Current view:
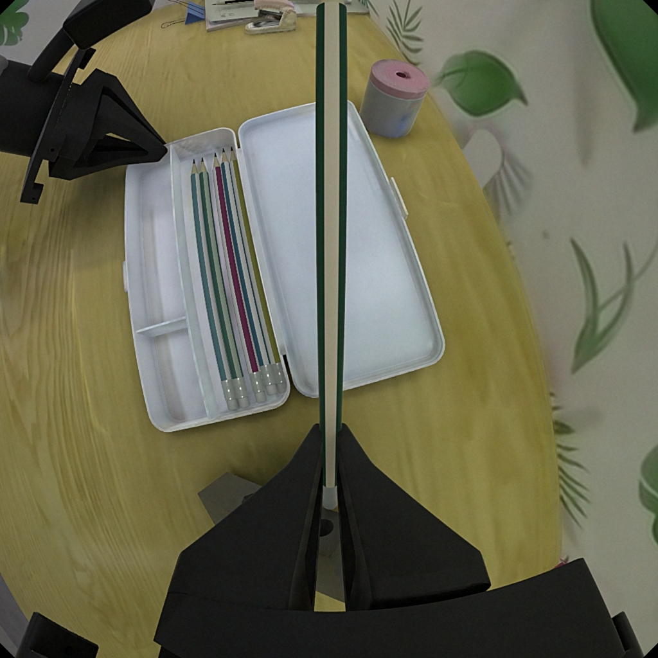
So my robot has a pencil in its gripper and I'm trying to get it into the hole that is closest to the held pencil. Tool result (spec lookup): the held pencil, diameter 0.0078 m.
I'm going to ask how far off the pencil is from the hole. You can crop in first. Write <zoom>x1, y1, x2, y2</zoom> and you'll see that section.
<zoom>260, 440, 400, 580</zoom>
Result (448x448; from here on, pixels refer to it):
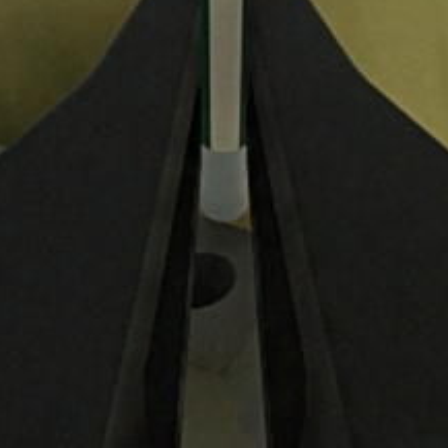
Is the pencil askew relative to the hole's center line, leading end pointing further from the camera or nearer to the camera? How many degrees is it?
17° further
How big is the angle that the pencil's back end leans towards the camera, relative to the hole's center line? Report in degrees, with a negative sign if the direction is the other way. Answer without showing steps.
17
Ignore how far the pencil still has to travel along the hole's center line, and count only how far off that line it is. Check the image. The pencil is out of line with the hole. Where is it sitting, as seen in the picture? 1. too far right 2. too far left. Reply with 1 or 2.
1
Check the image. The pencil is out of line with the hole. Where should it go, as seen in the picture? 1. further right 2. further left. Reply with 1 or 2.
2
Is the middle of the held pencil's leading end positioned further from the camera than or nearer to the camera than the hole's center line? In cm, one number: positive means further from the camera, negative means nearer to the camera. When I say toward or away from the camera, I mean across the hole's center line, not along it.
1.1
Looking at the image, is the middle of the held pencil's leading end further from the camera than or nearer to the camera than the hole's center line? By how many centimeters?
1.1 cm further
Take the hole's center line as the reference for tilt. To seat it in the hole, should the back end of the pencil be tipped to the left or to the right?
left
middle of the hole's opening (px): (197, 280)
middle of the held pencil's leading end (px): (223, 204)
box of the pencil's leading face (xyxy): [199, 185, 247, 224]
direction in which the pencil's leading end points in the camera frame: [0.00, 0.90, 0.44]
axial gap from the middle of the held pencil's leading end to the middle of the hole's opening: 0.2 cm
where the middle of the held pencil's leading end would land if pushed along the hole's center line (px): (226, 212)
